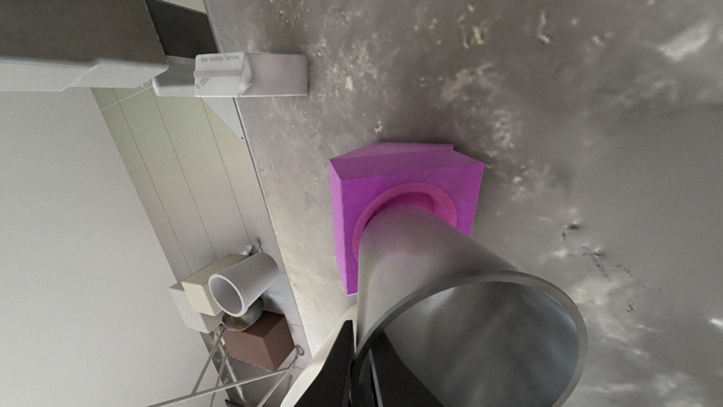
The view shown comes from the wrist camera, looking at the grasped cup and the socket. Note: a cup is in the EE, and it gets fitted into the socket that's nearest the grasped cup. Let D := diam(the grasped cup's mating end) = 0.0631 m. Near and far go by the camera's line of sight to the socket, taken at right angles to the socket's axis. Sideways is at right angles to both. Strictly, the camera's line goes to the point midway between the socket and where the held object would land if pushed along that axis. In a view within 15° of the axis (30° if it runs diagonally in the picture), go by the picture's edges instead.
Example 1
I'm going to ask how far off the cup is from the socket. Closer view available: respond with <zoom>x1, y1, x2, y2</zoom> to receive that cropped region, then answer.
<zoom>230, 87, 550, 407</zoom>
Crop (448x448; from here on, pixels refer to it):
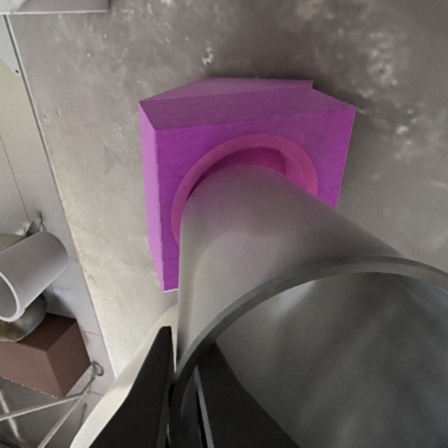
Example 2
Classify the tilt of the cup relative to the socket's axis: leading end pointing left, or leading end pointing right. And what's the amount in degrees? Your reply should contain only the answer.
4° right
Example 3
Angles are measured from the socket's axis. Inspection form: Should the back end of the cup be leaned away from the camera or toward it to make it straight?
The back end should be leaned 12° away from the camera.
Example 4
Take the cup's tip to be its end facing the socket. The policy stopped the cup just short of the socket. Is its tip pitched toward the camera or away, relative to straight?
Its tip is pitched away from the camera.
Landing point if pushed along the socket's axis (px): (233,209)
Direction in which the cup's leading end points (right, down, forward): [-0.09, -0.31, 0.95]
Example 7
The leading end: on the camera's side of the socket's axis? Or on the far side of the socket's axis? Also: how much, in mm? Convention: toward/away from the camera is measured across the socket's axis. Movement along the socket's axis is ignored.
4.4 mm to the camera's side
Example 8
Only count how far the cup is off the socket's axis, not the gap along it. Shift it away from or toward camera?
Away
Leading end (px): (241,219)
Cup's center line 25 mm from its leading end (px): (255,246)
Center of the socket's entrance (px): (247,207)
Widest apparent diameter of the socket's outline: 132 px
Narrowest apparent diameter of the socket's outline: 102 px
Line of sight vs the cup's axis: 30°
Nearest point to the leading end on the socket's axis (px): (255,217)
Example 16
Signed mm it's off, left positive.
6.1 mm
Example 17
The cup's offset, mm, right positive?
-6.1 mm
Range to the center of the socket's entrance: 19.3 cm
